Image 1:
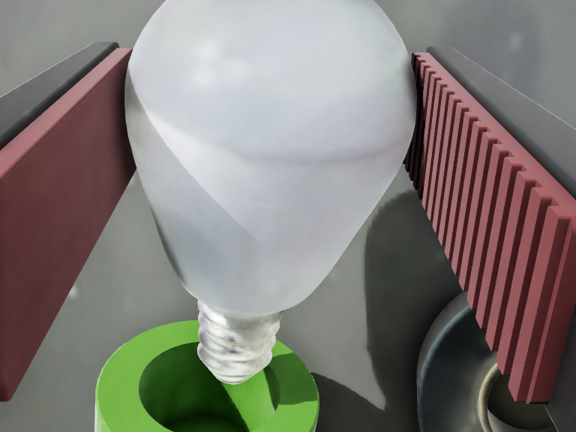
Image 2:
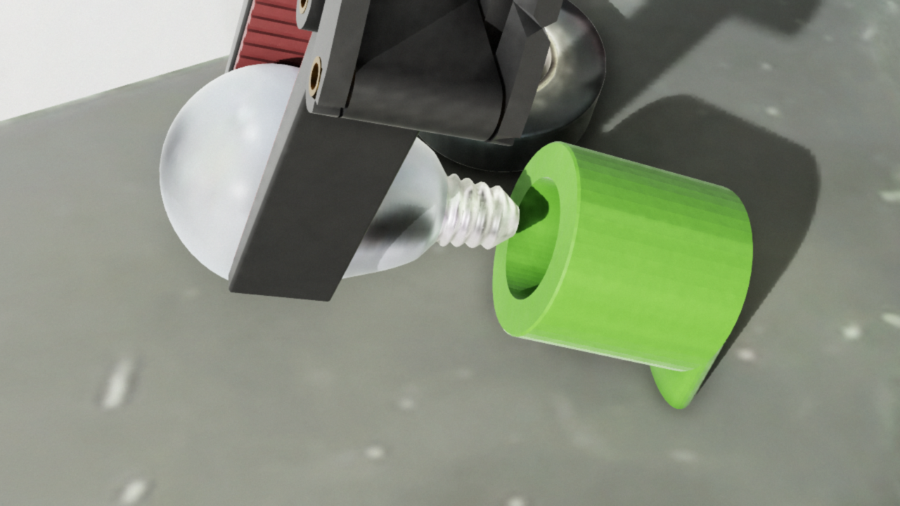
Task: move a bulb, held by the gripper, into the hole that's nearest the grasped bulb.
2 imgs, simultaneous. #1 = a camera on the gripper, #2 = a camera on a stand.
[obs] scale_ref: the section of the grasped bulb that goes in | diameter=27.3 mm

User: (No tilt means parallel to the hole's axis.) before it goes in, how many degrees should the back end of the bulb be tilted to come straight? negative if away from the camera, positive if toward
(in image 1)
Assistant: +5°
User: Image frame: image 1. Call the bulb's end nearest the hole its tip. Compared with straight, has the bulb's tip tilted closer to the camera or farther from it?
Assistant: Closer to the camera.
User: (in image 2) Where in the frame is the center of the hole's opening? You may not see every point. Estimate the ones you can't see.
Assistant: (531, 237)
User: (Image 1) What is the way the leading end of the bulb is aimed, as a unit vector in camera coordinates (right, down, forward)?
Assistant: [-0.15, 0.92, 0.37]
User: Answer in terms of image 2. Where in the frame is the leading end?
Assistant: (518, 221)
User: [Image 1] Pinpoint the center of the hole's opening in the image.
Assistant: (210, 386)
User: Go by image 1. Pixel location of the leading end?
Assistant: (231, 377)
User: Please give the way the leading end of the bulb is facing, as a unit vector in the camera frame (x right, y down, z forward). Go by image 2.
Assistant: [0.96, 0.16, 0.24]
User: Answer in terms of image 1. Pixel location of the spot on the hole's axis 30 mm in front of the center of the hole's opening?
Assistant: (224, 274)
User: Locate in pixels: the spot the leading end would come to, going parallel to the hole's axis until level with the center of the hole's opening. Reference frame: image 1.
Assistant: (229, 388)
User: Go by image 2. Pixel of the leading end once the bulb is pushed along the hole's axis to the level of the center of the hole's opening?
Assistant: (530, 224)
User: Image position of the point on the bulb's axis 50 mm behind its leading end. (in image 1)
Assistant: (260, 165)
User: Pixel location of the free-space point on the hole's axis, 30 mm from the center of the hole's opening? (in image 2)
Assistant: (418, 210)
